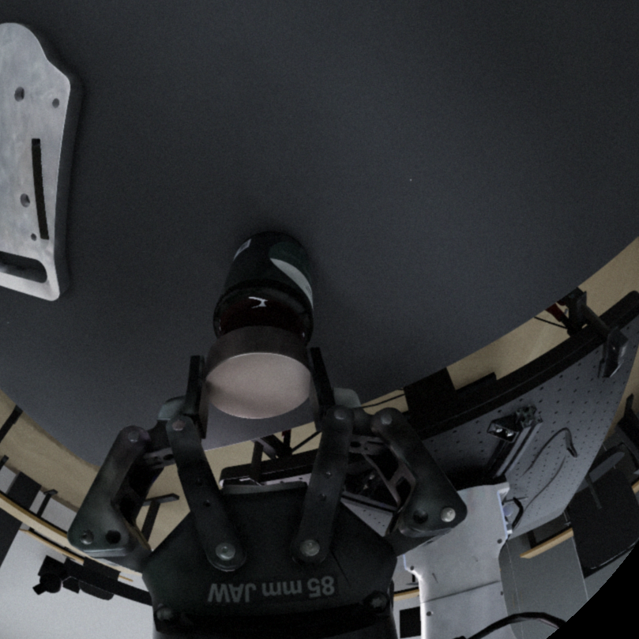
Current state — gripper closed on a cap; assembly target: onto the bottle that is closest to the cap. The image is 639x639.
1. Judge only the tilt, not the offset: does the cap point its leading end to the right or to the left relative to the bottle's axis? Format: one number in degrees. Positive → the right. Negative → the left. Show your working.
Leading end at [257, 363]
10 mm back along its center line: [258, 377]
If it were straight, that would be at [255, 376]
The difference has a component of 3.2 px to the right
At about 1.97 px/mm, that's 3.2 / 1.97 = 1.6 mm
Its tail end leans asin(1.6 / 10) = 9° that way, so its leading end points to the left
So: -9
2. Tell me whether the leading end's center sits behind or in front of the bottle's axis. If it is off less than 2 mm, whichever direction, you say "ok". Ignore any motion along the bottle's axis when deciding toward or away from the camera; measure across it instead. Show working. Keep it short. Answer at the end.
Leading end at [257, 363], bottle at [257, 357]
Gap along the axis ≈ 8.7 mm
Pushed straight on, it lands at [259, 352]
Its miss has a component of 4.9 px toward the viewer
Scale that way ≈ 1.3 px/mm
Offset = 4.9 / 1.3 = 3.8 mm
So: in front
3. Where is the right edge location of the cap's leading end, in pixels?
[307, 364]
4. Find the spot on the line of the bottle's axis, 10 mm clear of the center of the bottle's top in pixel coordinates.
[255, 369]
